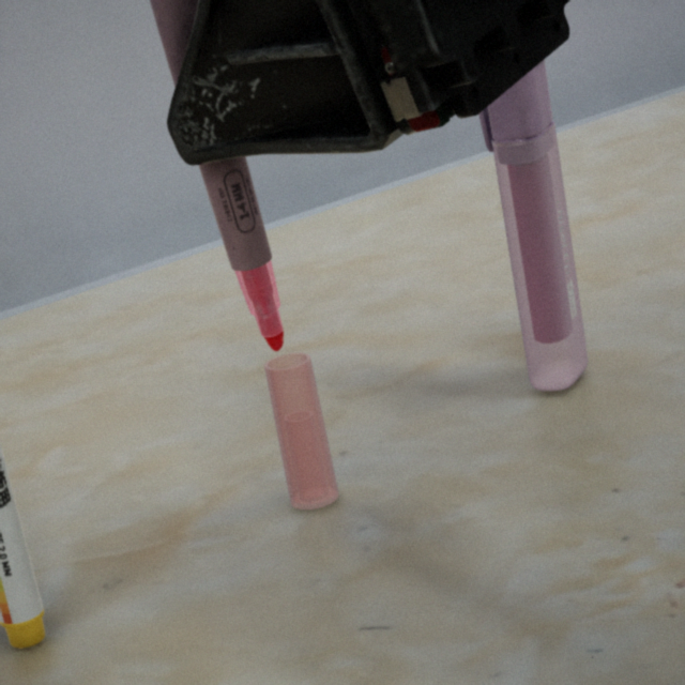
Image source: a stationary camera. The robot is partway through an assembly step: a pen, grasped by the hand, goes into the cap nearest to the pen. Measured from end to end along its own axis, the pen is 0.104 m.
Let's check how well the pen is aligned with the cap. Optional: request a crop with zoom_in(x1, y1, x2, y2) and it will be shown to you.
zoom_in(190, 260, 340, 410)
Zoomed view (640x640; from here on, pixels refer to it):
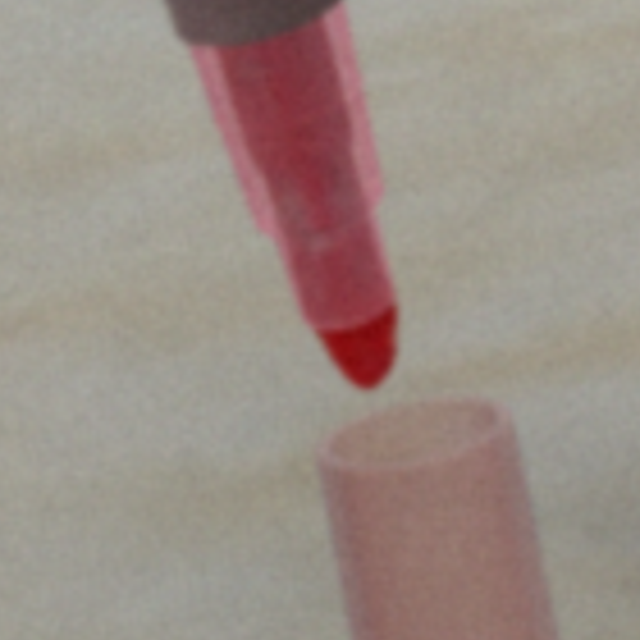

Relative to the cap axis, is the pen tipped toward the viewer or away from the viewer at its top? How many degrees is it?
toward, 6°

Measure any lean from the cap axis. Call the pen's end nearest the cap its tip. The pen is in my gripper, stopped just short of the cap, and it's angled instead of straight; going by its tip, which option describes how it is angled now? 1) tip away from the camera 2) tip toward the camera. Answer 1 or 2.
1

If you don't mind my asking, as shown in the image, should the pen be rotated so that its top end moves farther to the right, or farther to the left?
Its top end should move 4° farther to the right.
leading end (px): (373, 387)
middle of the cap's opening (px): (413, 432)
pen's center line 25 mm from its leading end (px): (267, 26)
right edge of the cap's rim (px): (498, 415)
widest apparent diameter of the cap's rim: 173 px
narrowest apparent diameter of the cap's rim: 55 px
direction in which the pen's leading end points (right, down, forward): [0.24, 0.88, 0.41]
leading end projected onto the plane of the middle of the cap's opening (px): (384, 442)
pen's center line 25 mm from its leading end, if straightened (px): (296, 6)
